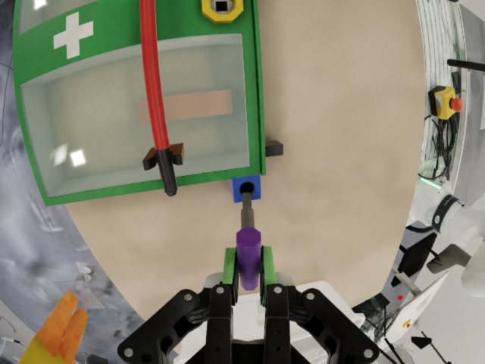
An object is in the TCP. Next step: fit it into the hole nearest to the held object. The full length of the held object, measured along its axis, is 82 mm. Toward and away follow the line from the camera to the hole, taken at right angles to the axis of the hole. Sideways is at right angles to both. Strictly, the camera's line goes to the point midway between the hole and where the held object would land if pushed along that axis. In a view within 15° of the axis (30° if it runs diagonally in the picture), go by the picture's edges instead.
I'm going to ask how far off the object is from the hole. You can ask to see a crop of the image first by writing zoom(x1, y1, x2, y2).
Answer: zoom(220, 150, 320, 250)
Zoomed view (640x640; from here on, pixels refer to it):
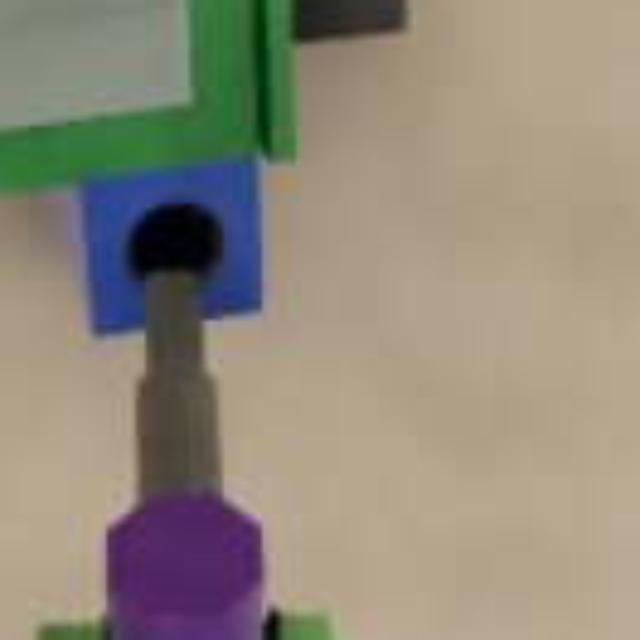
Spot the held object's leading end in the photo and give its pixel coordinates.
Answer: (172, 284)
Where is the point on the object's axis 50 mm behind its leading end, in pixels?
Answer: (182, 558)
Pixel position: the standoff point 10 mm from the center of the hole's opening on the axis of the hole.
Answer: (190, 276)
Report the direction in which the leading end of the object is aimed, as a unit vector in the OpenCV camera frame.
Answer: [-0.01, -0.64, 0.77]
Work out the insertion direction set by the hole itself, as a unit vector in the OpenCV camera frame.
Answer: [-0.21, -0.40, 0.89]
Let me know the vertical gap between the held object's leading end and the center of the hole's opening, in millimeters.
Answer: 11 mm
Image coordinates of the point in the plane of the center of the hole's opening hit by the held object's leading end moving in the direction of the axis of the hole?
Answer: (156, 251)
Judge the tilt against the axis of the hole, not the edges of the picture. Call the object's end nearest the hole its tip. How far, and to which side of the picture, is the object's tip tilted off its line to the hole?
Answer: 17° to the right
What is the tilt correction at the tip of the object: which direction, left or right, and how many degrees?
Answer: Left, 17°
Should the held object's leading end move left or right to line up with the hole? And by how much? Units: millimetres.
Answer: right, 3 mm
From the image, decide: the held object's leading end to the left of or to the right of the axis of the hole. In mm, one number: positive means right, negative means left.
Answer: -3
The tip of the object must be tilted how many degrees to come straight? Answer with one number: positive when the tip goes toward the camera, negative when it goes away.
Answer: -10°
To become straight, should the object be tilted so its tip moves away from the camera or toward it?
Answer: It should be tilted so its tip moves away from the camera.
